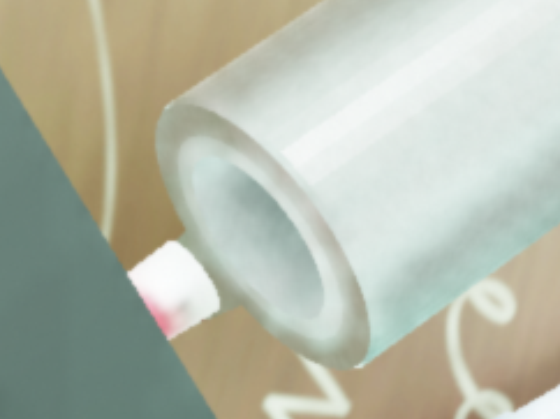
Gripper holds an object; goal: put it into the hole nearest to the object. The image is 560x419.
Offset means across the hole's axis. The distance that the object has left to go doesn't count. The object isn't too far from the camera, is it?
Yes, it is.
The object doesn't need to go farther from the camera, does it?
No, it doesn't.
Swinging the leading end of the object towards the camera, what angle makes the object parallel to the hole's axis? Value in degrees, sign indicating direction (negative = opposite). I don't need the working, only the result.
-3
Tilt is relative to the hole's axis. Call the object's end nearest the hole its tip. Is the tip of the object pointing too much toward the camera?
Yes
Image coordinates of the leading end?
[193, 275]
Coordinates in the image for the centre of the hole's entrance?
[256, 238]
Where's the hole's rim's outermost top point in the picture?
[198, 160]
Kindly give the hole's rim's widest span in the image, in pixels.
197 px
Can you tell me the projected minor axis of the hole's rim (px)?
74 px
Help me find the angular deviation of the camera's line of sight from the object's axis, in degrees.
74 degrees
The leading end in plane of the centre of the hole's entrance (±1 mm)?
No
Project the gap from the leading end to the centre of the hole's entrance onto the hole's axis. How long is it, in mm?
5.9 mm
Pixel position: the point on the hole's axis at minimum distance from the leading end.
[208, 271]
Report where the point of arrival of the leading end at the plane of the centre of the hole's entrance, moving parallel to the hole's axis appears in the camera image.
[239, 243]
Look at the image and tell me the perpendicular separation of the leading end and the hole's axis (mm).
4.3 mm
